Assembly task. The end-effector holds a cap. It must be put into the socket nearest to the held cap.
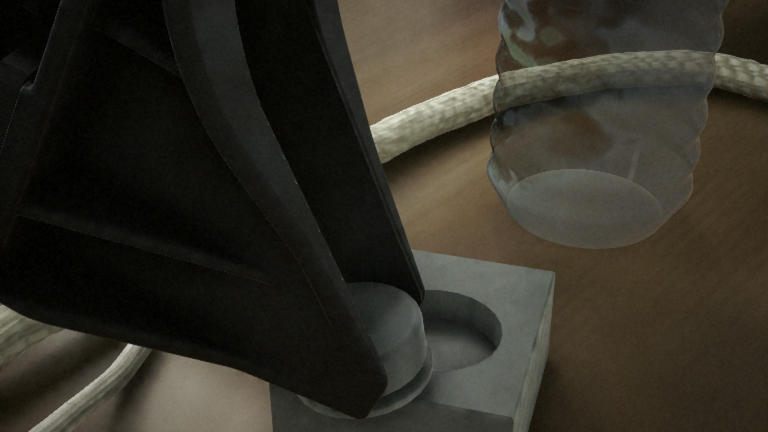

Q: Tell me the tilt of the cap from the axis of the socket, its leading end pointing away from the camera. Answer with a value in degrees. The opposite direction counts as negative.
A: 3

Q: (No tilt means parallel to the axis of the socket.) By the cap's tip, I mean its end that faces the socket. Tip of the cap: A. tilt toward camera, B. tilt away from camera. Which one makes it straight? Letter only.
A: A

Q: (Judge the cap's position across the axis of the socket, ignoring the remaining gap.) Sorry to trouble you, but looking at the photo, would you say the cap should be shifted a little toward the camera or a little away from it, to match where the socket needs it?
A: away

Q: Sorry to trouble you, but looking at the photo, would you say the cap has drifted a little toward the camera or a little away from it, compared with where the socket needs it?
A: toward
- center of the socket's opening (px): [433, 328]
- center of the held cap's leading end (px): [362, 370]
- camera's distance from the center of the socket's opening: 26.3 cm
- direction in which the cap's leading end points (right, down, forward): [0.14, 0.81, 0.56]
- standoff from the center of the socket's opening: 2.6 mm
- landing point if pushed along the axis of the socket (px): [362, 379]
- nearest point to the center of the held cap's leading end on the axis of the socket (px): [433, 319]
